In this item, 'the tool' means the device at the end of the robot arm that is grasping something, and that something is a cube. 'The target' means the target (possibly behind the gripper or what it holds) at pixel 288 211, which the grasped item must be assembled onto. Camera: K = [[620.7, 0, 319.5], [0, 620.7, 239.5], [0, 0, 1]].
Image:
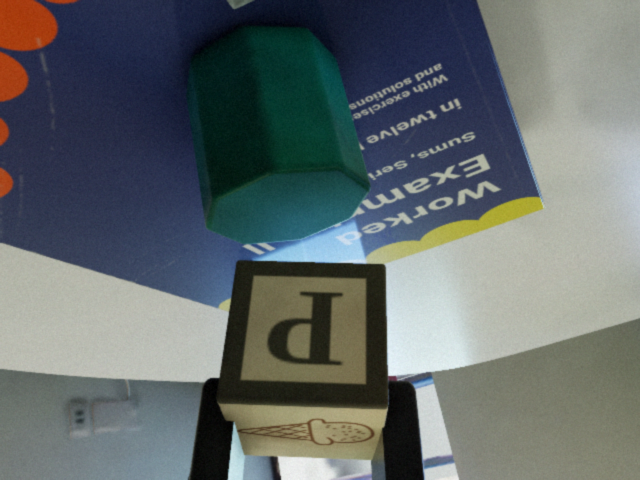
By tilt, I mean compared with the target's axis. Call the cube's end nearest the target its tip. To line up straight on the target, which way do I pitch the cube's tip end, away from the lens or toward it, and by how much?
Toward the lens, 14°
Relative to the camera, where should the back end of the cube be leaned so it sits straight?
Away from the camera
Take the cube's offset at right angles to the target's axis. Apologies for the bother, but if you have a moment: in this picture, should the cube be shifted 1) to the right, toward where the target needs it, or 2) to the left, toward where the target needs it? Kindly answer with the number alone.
2
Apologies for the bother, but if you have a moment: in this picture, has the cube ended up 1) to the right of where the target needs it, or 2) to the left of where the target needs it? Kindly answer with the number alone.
1
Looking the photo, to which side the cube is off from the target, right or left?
Right
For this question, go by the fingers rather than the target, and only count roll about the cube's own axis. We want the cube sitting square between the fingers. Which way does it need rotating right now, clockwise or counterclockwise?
It needs rotating clockwise, by 2°.
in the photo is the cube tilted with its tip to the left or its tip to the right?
right
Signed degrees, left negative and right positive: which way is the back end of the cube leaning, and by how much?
-13°
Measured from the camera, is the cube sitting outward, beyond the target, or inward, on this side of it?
Inward
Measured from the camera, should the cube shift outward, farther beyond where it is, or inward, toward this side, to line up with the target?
Outward
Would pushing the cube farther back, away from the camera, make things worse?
No
